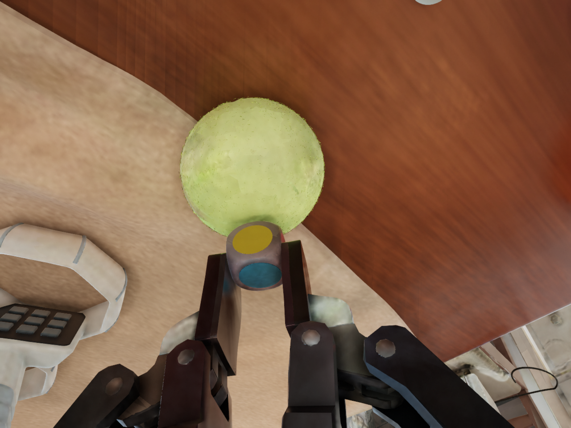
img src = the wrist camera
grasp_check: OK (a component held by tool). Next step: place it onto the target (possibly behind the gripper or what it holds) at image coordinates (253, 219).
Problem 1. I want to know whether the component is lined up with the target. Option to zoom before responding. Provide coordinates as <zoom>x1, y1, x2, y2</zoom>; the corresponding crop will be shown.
<zoom>220, 190, 340, 310</zoom>
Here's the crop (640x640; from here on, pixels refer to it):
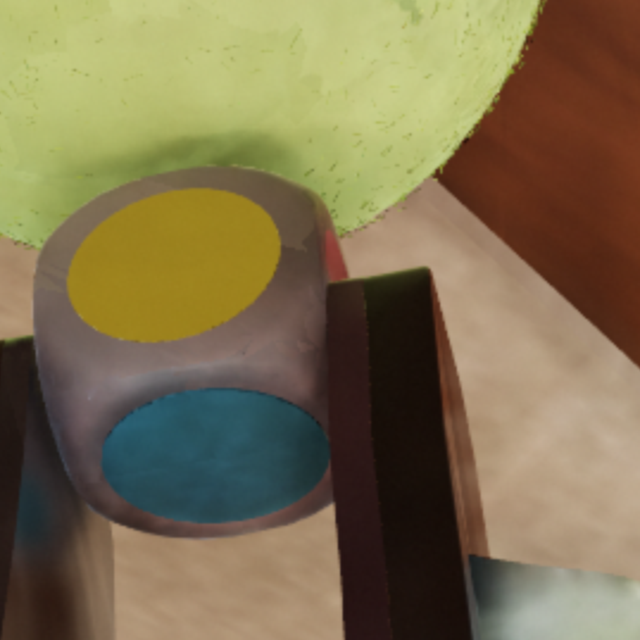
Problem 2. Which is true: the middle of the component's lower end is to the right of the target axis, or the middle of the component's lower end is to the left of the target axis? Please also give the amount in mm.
2.0 mm right
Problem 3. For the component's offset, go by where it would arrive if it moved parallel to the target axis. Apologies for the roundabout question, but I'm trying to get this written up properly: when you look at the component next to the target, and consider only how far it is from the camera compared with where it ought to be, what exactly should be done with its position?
Move it closer to the camera
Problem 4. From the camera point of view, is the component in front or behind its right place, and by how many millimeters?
Behind, 2.5 mm
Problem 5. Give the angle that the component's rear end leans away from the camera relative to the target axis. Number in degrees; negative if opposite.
0
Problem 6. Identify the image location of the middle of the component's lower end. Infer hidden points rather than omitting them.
(205, 256)
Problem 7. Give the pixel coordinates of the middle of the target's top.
(176, 157)
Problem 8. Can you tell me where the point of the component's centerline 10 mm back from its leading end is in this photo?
(207, 358)
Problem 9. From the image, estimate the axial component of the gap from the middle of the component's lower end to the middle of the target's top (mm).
8.0
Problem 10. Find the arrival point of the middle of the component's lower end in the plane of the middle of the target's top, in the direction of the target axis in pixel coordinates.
(204, 181)
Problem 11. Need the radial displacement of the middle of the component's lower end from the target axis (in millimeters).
3.2
